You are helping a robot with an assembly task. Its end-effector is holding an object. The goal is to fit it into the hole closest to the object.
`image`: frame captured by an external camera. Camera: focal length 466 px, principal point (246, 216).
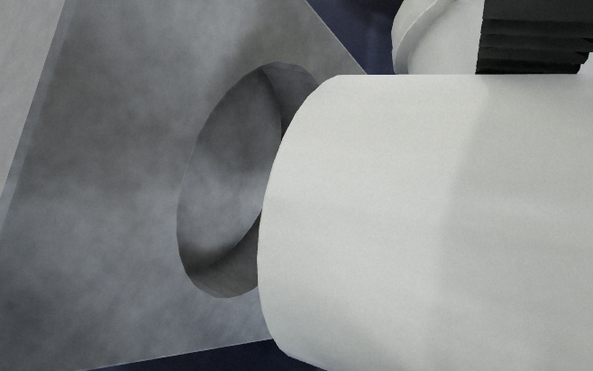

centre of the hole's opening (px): (265, 187)
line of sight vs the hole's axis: 58°
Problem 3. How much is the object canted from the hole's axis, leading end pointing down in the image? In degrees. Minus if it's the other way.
10
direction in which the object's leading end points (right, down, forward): [-0.82, -0.16, 0.54]
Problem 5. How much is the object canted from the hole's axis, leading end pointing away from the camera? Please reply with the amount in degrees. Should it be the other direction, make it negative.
0
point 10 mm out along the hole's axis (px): (300, 199)
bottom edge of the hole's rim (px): (224, 298)
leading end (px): (331, 219)
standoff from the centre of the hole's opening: 25 mm
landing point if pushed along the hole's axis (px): (232, 182)
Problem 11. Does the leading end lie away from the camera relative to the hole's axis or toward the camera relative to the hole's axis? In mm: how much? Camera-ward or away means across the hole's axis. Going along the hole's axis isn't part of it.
toward, 13 mm
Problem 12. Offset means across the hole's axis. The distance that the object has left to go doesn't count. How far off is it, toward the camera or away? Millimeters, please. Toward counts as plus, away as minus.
+13 mm
